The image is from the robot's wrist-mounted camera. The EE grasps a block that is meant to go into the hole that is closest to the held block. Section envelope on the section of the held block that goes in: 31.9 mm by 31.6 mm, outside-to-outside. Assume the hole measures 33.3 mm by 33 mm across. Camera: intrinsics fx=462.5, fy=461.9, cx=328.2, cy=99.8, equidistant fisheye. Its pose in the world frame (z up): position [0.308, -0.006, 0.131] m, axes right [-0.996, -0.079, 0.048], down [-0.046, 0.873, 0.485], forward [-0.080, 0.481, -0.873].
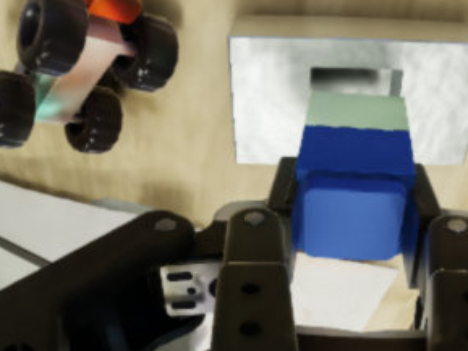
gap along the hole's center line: 11 mm
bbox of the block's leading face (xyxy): [309, 90, 405, 171]

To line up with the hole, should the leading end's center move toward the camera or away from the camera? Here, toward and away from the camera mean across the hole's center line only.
toward

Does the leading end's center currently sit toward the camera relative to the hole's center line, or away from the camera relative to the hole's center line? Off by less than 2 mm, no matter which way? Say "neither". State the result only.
away
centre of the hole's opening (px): (354, 109)

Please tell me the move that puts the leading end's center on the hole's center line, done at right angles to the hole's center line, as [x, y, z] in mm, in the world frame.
[-0.5, -3.1, 0.0]

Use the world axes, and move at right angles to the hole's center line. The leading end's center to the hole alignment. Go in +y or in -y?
-y

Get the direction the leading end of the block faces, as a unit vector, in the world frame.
[-0.10, -0.02, -1.00]
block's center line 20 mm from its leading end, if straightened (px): (361, 168)

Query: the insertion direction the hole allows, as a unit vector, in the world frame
[0.00, 0.00, -1.00]
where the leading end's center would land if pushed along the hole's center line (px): (352, 116)
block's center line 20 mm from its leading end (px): (354, 168)

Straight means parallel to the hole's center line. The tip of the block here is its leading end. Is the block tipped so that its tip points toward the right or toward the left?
Its tip points toward the right.

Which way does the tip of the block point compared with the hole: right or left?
Right
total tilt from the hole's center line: 6 deg
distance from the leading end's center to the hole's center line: 3 mm
